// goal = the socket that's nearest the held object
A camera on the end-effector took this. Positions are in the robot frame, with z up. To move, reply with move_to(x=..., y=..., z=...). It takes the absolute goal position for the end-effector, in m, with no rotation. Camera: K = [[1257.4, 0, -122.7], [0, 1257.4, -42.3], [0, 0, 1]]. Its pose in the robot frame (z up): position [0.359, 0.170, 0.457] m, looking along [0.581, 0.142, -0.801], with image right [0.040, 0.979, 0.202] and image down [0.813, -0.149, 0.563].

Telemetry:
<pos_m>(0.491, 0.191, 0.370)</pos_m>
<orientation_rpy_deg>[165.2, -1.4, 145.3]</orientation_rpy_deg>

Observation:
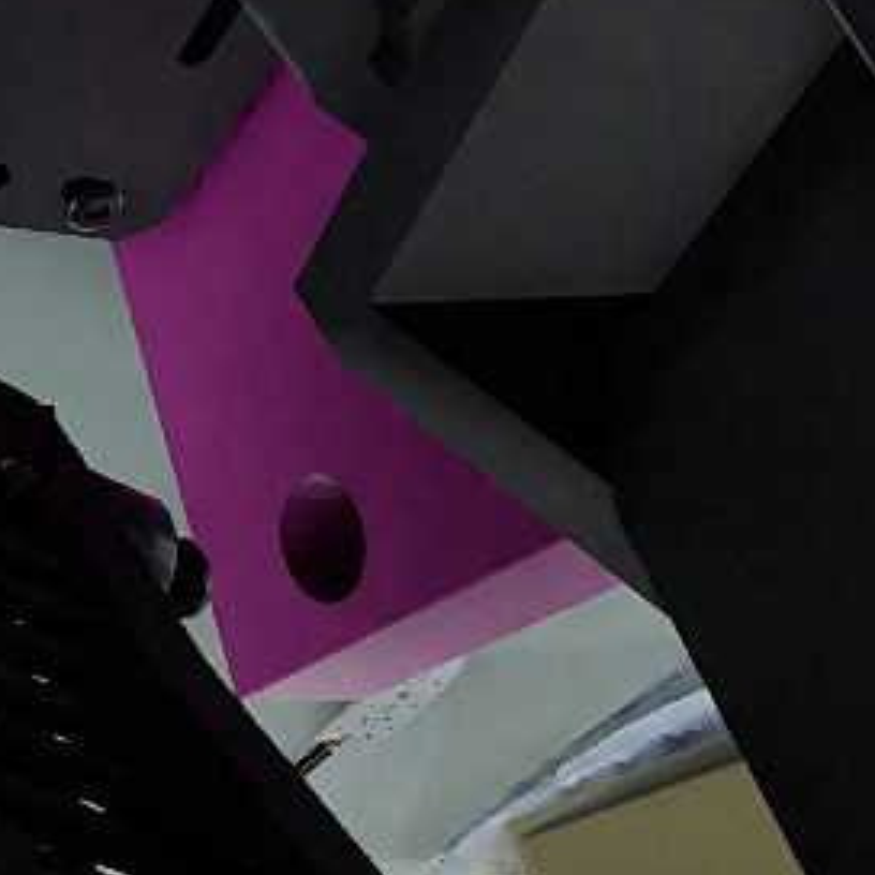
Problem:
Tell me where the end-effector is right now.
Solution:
(0.491, 0.191, 0.370)
